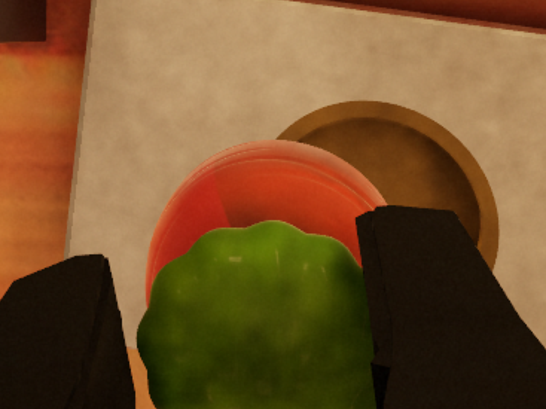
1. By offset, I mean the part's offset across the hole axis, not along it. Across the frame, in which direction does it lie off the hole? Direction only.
left
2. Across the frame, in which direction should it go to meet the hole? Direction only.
right
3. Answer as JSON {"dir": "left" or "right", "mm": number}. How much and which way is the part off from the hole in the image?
{"dir": "left", "mm": 10.6}
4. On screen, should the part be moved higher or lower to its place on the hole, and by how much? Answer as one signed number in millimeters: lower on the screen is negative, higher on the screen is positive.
-6.8 mm
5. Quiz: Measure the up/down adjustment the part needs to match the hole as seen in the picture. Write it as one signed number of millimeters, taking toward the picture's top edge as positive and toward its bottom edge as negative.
-6.8 mm
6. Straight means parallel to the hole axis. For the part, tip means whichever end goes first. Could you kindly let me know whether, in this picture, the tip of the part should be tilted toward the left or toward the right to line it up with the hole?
The tip should be tilted toward the right.
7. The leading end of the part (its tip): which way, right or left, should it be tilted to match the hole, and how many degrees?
Right, 5°
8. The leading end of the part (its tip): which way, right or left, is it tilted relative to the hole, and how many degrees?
Left, 5°
